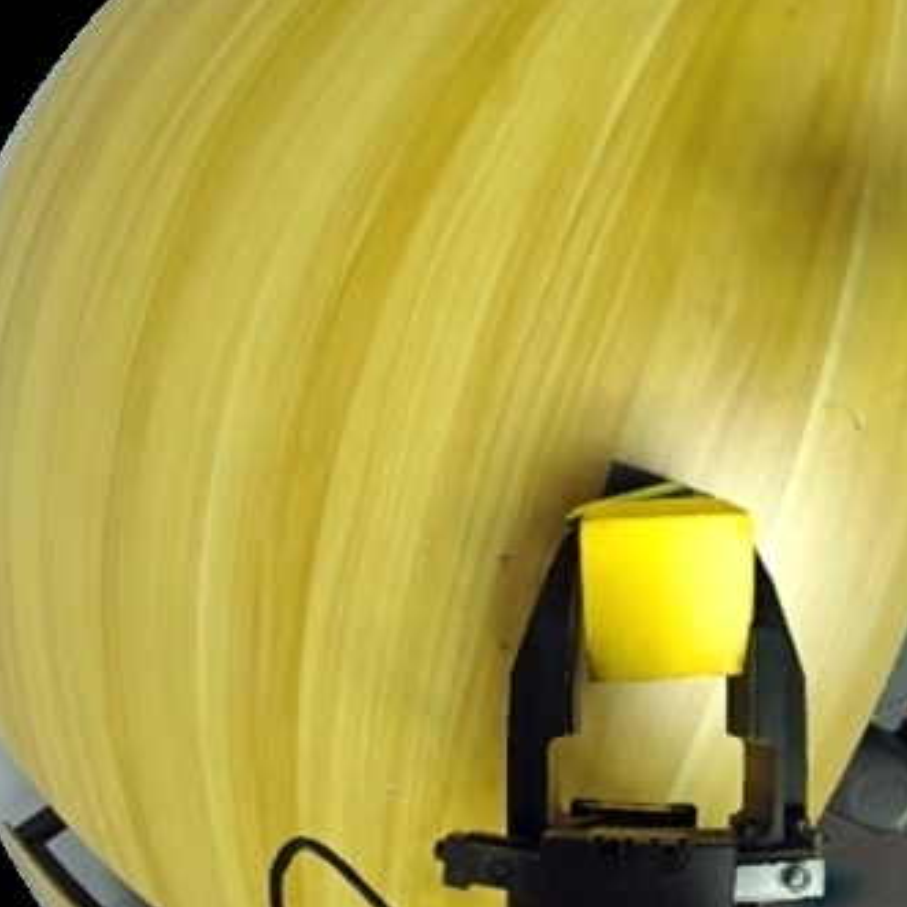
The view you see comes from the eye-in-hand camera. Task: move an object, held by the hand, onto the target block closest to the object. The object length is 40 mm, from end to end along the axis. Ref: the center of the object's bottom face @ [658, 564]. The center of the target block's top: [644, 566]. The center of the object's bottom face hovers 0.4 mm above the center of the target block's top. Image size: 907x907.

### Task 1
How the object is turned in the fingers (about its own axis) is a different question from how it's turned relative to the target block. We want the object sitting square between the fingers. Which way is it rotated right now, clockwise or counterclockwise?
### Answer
Right now it's rotated counterclockwise, by 6°.

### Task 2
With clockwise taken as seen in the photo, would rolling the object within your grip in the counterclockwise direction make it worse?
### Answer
Yes

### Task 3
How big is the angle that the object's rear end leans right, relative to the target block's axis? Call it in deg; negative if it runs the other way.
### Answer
0

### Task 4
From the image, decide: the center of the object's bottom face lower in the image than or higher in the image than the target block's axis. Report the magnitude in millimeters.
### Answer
0.6 mm higher

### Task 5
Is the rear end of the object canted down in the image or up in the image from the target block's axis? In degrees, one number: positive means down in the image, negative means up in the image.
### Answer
1

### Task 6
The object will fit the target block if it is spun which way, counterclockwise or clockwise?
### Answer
counterclockwise

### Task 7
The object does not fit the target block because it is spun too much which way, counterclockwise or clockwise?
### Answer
clockwise
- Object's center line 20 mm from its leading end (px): [663, 580]
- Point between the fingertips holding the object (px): [669, 535]
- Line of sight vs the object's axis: 12°
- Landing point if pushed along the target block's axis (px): [658, 564]
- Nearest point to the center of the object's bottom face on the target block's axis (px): [644, 566]
